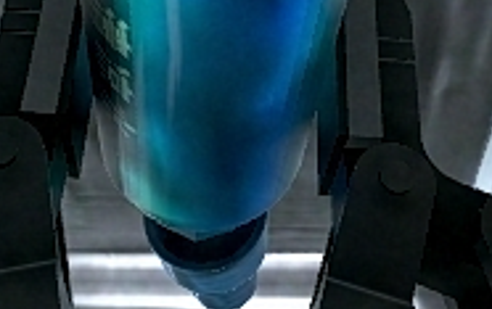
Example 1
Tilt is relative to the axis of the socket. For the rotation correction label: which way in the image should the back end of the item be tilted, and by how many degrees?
Left, 8°

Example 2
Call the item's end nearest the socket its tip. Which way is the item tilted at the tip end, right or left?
Left

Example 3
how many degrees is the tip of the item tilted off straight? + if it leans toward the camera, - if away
-3°

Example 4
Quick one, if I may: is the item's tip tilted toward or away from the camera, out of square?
Away

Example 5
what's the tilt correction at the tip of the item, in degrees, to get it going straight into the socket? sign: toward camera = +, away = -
+3°
